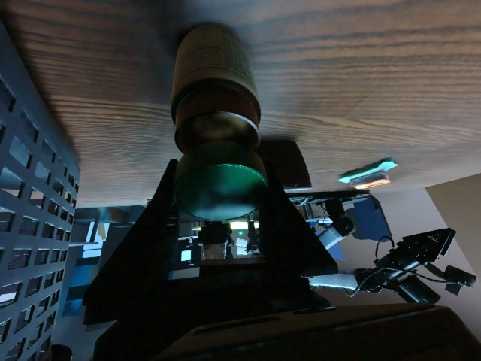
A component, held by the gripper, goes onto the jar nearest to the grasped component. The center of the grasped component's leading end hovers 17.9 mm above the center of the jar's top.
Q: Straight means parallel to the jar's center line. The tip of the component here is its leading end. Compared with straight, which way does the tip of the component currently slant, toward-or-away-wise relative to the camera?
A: Away from the camera

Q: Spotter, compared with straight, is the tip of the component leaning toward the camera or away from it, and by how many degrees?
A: Away from the camera, 20°

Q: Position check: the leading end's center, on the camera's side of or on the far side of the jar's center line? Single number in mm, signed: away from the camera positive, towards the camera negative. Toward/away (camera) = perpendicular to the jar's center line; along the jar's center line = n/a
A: 18.6

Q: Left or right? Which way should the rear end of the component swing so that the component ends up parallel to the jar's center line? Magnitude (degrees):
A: 0°

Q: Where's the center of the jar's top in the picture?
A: (219, 144)

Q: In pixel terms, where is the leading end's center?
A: (222, 177)

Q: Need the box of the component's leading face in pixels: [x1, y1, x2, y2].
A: [176, 141, 263, 202]

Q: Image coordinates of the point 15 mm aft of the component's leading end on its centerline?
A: (222, 193)

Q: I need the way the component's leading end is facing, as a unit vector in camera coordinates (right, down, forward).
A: [-0.12, -0.74, 0.66]

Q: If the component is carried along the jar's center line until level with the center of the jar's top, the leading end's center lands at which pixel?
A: (220, 158)
